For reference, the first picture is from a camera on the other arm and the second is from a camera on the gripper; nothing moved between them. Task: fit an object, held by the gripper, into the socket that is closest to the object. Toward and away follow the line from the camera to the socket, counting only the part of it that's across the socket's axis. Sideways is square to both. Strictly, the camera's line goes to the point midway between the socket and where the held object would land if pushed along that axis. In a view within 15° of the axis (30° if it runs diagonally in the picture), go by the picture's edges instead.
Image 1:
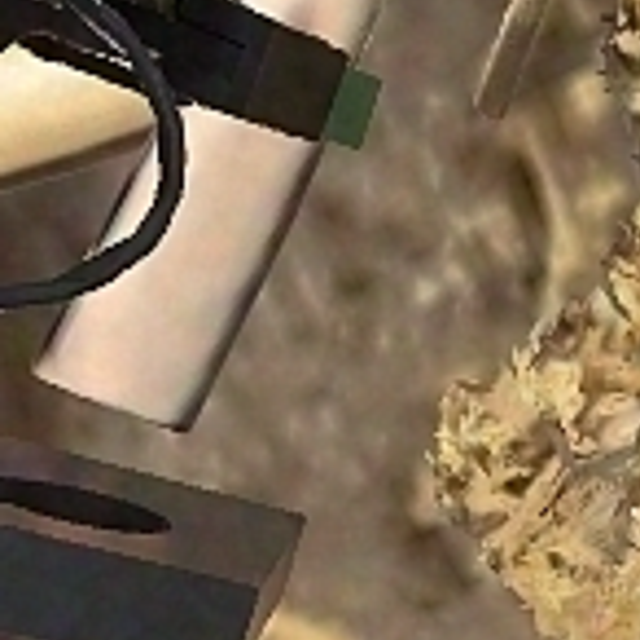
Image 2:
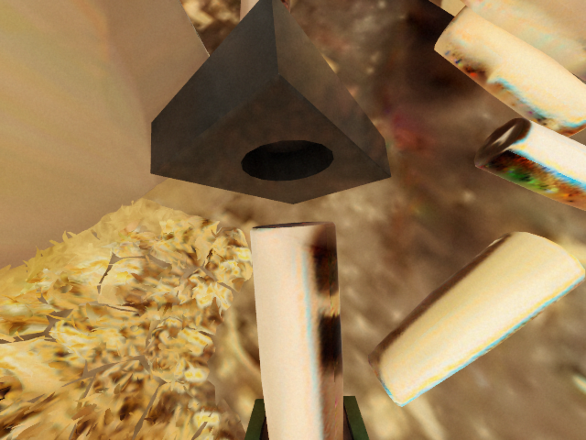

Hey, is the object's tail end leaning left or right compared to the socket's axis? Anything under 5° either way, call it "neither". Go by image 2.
neither
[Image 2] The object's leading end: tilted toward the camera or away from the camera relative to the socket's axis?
toward
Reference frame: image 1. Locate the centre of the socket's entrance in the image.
(78, 505)
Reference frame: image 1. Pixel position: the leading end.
(110, 403)
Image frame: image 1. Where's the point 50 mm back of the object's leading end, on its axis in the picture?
(185, 253)
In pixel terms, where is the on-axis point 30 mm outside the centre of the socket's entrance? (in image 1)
(105, 411)
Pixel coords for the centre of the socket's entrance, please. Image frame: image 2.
(287, 164)
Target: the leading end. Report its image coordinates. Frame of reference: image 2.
(292, 224)
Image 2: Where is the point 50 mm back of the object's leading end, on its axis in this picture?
(299, 319)
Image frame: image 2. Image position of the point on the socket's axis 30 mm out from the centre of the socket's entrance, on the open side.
(292, 219)
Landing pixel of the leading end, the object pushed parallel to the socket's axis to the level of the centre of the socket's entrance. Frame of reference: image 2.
(287, 165)
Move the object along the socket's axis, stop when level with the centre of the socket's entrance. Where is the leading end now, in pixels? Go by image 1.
(81, 506)
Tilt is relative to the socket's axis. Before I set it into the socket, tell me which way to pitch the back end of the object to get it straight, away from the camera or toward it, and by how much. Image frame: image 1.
Toward the camera by 7°
